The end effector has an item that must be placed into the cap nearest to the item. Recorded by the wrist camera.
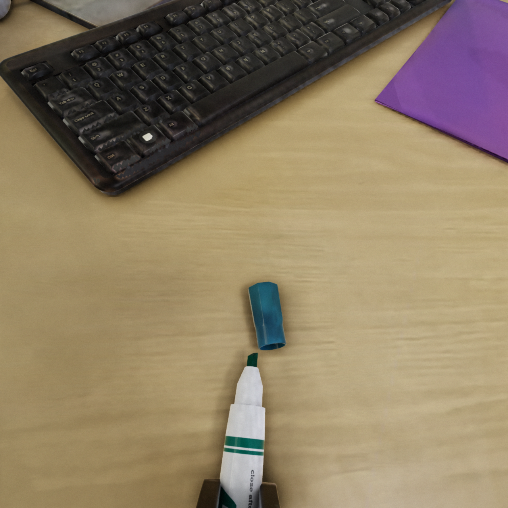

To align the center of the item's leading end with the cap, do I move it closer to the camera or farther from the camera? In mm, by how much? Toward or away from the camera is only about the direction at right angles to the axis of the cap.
Unclear from this view: probably between 1.0 mm farther and 11.0 mm farther. A closer look or another angle would help.
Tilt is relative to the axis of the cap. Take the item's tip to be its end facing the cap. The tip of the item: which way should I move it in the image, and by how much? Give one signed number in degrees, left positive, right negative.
13°
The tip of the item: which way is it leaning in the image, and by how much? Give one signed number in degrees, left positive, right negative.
-13°
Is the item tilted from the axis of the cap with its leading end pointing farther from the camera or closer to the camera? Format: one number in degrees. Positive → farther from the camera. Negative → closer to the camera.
2
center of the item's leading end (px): [254, 352]
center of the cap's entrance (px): [272, 346]
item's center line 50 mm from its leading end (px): [242, 473]
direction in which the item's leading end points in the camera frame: [0.10, -0.86, 0.49]
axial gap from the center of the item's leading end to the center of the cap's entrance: 2.6 mm
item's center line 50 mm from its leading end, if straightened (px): [271, 473]
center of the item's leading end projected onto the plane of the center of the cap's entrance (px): [253, 346]
